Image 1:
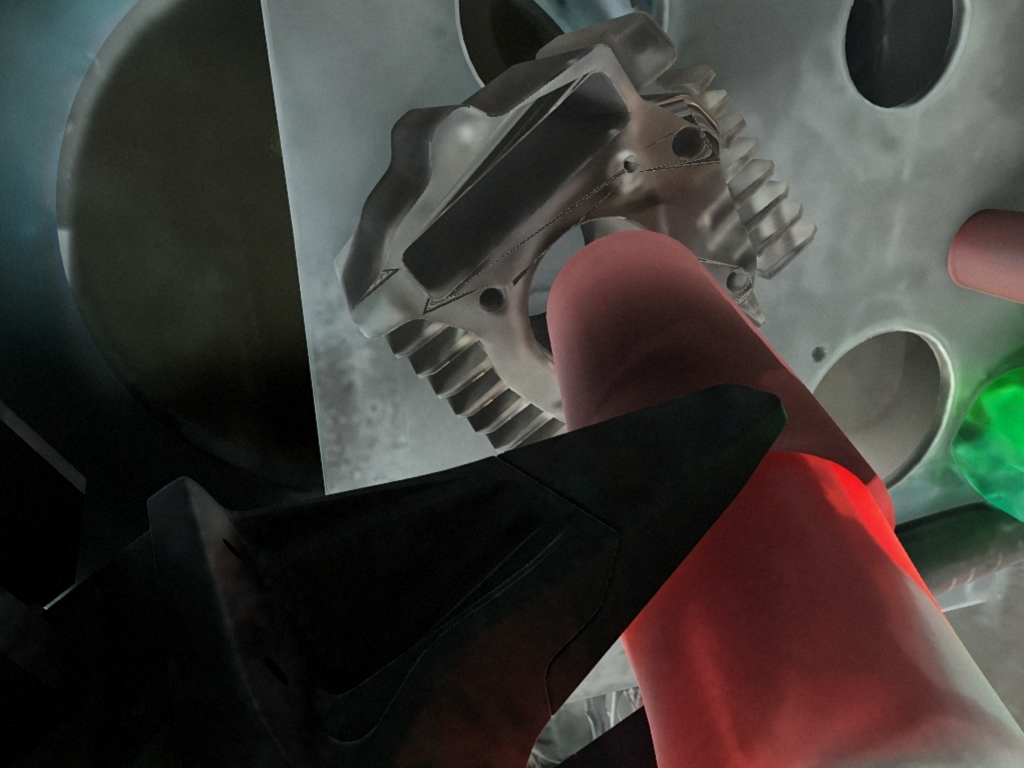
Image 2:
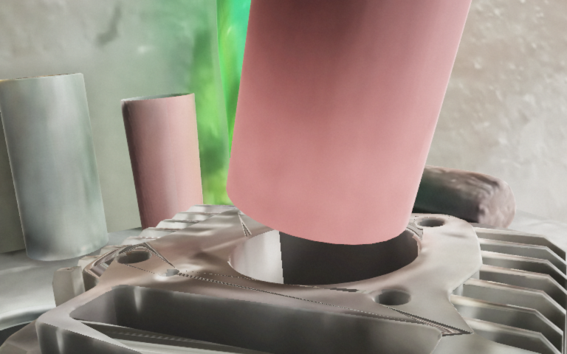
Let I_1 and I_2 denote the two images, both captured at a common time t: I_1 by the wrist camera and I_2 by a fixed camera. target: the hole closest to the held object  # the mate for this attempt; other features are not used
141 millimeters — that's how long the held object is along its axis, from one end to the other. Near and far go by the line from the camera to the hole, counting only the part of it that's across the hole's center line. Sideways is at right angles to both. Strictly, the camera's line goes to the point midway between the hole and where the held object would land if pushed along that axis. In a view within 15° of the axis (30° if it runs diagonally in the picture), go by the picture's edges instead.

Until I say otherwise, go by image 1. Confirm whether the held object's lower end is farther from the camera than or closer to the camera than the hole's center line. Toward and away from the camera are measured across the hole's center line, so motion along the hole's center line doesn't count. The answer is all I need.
Farther
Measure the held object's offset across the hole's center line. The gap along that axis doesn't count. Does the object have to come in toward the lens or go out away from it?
in
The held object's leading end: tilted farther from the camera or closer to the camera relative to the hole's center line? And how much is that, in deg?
8° farther
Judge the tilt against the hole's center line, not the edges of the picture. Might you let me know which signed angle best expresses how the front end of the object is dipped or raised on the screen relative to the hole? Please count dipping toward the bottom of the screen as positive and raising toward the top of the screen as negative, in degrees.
-15°
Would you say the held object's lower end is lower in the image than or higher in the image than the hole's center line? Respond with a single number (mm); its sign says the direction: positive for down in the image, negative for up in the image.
-1
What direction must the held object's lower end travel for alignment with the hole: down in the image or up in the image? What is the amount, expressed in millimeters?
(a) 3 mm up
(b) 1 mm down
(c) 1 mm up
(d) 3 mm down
b
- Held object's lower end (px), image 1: (628, 310)
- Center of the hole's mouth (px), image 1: (605, 300)
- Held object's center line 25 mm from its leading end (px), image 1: (647, 351)
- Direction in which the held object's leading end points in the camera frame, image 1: [-0.04, -0.50, 0.86]
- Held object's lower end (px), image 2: (317, 198)
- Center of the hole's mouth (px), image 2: (323, 247)
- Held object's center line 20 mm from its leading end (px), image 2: (333, 123)
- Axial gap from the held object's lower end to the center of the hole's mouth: 12 mm
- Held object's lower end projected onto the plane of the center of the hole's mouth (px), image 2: (320, 245)
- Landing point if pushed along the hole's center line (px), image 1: (609, 300)
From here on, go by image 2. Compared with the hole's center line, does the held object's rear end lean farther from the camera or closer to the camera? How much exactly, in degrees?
9° closer
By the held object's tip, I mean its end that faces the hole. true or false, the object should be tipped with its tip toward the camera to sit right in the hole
true
